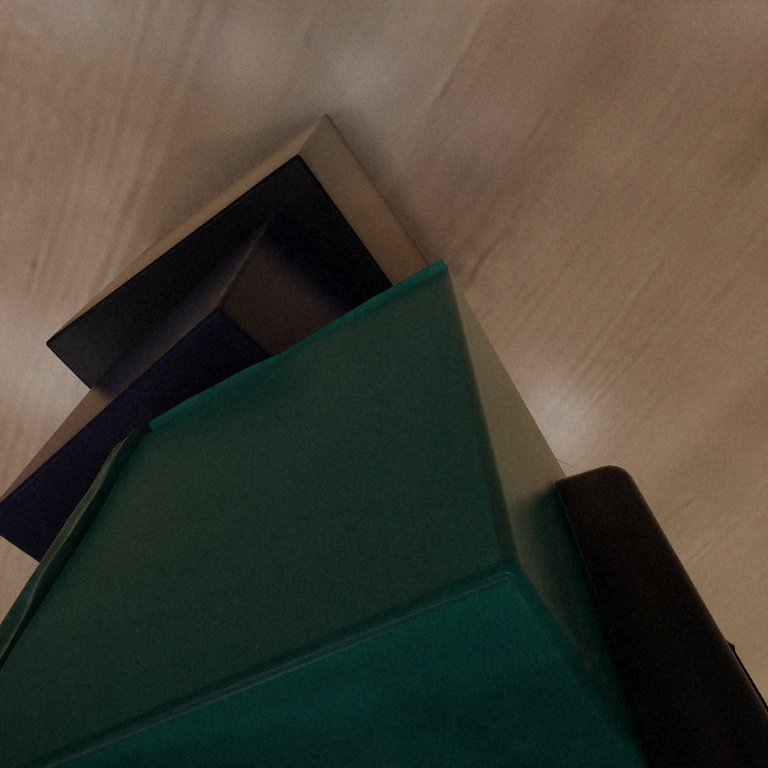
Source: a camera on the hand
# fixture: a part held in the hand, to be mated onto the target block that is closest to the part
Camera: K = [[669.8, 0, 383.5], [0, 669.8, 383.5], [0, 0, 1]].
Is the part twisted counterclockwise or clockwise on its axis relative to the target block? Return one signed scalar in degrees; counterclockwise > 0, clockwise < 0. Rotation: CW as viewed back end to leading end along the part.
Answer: -10
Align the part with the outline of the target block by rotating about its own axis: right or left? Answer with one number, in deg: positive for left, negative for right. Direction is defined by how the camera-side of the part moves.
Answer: 10
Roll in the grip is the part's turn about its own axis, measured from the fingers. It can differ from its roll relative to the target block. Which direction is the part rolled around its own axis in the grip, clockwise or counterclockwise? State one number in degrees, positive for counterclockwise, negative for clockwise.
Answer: 10
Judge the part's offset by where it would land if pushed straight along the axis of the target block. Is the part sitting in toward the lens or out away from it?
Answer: in
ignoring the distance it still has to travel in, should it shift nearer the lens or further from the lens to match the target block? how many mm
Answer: further from the lens, 16 mm
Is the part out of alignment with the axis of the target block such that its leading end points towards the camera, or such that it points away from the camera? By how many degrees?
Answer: 0 degrees
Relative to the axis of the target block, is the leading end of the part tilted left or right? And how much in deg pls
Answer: 0 degrees
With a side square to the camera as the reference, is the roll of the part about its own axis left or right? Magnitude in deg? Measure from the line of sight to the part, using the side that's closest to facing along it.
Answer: 34 degrees left
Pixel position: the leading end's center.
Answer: x=368, y=495
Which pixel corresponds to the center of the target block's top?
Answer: x=227, y=537
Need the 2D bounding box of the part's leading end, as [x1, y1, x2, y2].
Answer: [109, 253, 607, 665]
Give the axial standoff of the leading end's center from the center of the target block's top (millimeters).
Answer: 6
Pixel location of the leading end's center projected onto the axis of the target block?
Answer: x=218, y=567
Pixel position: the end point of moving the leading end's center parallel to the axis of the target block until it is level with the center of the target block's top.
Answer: x=369, y=467
